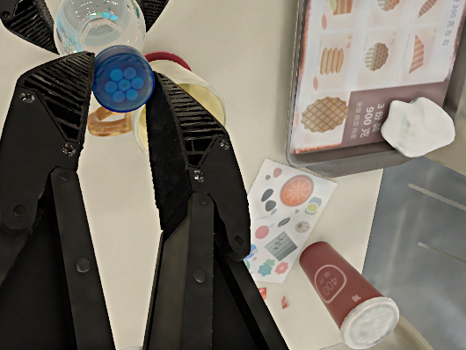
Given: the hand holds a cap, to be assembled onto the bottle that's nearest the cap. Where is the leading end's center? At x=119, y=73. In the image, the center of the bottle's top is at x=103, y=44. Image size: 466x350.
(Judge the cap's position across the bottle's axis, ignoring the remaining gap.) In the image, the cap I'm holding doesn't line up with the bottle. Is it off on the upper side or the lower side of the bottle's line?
lower
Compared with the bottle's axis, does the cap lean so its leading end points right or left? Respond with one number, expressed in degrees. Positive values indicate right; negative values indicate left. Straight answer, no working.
-1.7
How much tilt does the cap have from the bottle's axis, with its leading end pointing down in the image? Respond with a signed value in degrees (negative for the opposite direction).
-1.8
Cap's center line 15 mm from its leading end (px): x=123, y=83
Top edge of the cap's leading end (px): x=118, y=44
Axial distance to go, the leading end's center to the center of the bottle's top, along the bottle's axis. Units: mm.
Hard to tell from nearly end-on: about 16 to 36 mm. A look from the side would settle it.
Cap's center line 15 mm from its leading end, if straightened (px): x=122, y=83
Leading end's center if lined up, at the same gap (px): x=106, y=52
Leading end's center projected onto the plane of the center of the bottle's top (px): x=116, y=63
